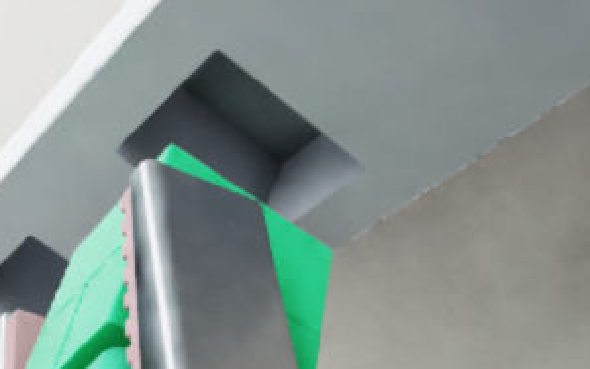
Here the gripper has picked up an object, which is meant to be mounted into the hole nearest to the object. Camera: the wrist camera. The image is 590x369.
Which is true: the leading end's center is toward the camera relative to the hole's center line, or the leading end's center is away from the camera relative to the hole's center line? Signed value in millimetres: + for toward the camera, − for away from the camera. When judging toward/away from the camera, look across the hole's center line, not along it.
-2.5
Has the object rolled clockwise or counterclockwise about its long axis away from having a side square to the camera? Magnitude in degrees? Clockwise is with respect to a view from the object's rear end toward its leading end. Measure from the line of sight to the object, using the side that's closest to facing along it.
23° clockwise
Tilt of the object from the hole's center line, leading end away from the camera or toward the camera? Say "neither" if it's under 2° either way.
away
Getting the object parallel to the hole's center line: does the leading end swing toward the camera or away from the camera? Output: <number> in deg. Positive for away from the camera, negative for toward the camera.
-6
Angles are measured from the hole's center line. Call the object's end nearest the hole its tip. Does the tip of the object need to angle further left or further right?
Further right
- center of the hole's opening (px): [234, 159]
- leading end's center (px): [197, 253]
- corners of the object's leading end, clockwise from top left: [171, 141], [334, 251], [220, 347], [71, 254]
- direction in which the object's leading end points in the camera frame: [0.23, -0.67, 0.71]
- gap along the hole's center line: 21.4 mm
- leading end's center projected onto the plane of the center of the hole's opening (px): [231, 169]
